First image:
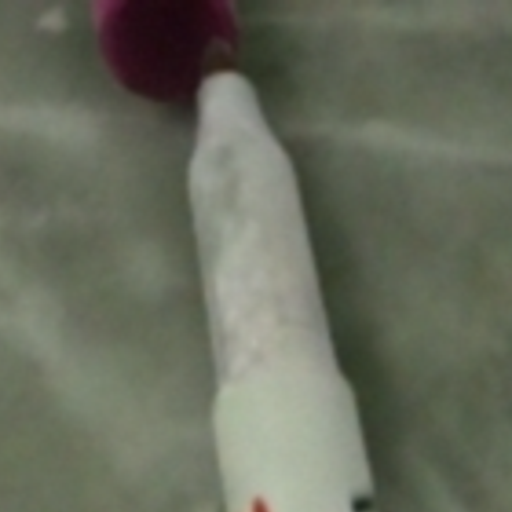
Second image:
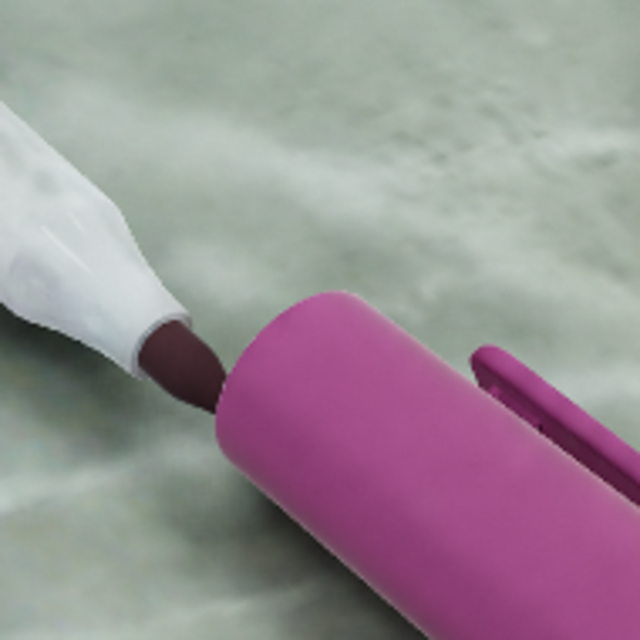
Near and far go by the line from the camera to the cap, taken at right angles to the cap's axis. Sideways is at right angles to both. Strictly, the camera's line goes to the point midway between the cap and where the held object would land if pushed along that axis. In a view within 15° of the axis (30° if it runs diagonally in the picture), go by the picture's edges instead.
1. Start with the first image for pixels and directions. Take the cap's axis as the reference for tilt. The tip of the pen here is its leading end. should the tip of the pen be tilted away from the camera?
no
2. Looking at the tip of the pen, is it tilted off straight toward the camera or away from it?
Away
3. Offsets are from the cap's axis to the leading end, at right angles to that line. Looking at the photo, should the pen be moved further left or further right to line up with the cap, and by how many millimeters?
Further left, 3.5 mm
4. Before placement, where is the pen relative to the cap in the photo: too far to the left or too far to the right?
It's too far to the right.
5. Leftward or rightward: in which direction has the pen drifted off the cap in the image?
Rightward
